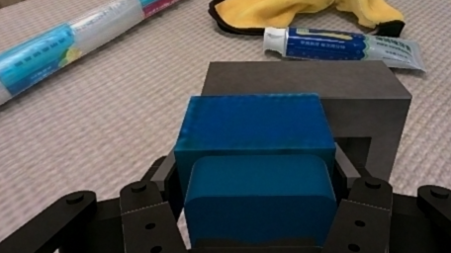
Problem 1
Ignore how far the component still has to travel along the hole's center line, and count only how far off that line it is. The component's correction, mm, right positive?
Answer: 27.4 mm
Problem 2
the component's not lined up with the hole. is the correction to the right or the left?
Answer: to the right
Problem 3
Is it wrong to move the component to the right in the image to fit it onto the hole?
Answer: No
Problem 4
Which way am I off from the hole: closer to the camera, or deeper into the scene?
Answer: Closer to the camera.
